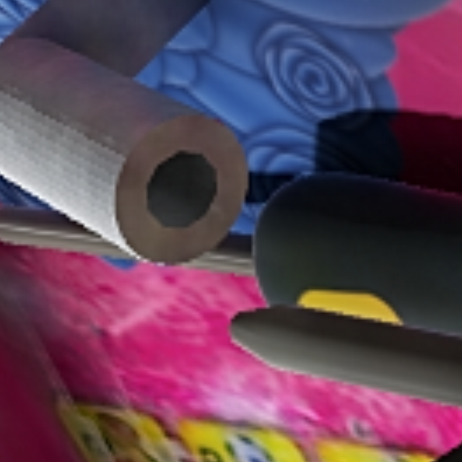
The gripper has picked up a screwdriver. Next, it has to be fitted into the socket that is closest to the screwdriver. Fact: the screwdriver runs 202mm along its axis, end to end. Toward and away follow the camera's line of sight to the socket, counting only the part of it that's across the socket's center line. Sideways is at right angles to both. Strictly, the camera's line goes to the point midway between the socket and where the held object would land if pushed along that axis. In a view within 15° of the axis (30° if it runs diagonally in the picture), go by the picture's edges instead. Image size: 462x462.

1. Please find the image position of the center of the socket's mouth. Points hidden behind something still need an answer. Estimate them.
(182, 190)

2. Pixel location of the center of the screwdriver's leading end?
(239, 327)

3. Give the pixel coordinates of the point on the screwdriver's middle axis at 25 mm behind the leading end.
(429, 365)

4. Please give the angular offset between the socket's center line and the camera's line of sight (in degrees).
34.4°

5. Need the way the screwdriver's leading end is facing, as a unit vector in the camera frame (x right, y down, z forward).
[-0.77, 0.01, 0.63]

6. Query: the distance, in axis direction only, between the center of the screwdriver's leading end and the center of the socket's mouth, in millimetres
18.7 mm

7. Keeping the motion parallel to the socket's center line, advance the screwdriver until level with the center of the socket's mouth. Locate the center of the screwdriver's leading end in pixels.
(149, 271)

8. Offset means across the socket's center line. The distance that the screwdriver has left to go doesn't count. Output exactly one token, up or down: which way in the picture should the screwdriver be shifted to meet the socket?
up

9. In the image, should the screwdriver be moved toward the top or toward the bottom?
Top

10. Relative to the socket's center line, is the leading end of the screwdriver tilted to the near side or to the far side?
near side

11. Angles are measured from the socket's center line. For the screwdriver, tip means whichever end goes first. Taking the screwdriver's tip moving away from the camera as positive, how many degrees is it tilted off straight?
-6.7°

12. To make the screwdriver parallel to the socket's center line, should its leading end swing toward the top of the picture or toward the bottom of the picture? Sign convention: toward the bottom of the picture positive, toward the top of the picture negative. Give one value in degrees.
-13.4

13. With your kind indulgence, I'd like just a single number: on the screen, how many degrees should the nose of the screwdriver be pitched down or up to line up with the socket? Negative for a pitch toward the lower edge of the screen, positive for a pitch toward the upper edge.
+13.4°
